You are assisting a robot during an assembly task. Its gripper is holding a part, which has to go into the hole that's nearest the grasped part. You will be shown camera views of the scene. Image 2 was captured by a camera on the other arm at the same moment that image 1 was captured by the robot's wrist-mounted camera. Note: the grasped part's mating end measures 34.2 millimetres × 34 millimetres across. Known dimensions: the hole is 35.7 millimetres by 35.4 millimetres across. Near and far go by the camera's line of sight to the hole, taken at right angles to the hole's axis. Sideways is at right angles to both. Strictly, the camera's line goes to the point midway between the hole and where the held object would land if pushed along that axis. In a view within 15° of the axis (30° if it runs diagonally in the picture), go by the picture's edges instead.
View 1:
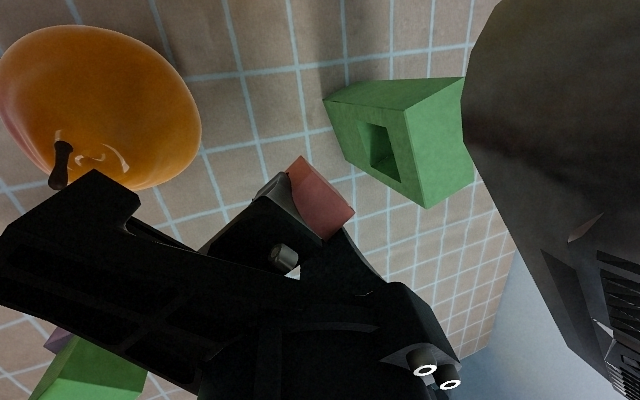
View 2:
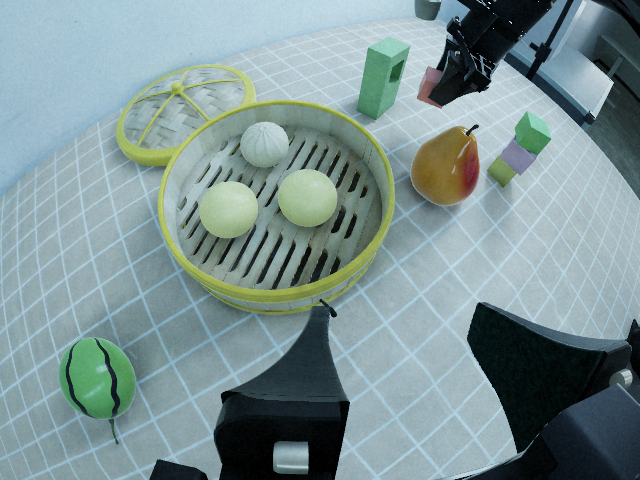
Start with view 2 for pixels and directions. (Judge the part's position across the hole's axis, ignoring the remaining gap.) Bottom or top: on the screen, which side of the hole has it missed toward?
top
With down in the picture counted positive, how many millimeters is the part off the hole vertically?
-6.1 mm
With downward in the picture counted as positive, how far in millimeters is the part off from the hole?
-6.1 mm
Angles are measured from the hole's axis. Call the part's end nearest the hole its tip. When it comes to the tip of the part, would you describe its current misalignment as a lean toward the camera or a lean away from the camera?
Toward
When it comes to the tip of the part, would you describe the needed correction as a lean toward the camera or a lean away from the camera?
Away
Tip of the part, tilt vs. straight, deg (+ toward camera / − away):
18.3°
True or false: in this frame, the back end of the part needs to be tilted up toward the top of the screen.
False
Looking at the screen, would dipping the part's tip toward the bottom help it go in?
No
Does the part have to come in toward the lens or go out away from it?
out
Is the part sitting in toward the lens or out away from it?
in
